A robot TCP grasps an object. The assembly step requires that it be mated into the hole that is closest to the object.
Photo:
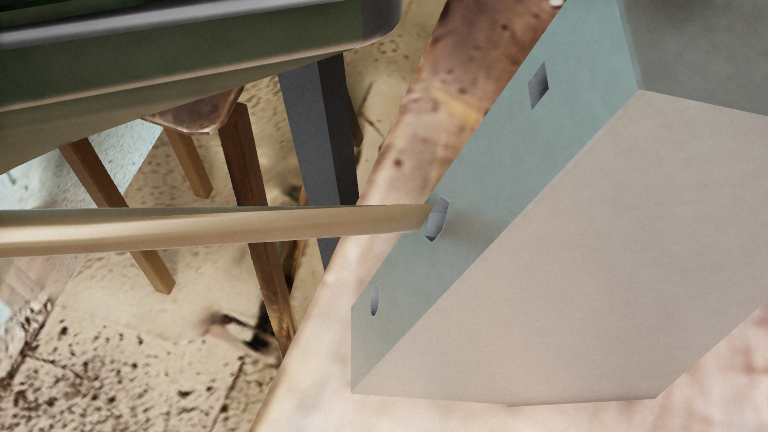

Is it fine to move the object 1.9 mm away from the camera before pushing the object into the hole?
No. Tilt the object's tail end 9° up in the image and 3° away from the camera, pivoting on its leading end. Then make that move, and slide it straight in.
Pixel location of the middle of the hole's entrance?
(436, 219)
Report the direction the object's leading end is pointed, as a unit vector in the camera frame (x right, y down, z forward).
[0.95, -0.03, 0.31]
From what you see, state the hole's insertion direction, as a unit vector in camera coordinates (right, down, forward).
[0.95, 0.13, 0.27]
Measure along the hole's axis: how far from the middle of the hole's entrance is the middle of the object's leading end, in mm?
3.2 mm
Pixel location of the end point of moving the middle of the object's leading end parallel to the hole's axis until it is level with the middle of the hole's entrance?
(439, 220)
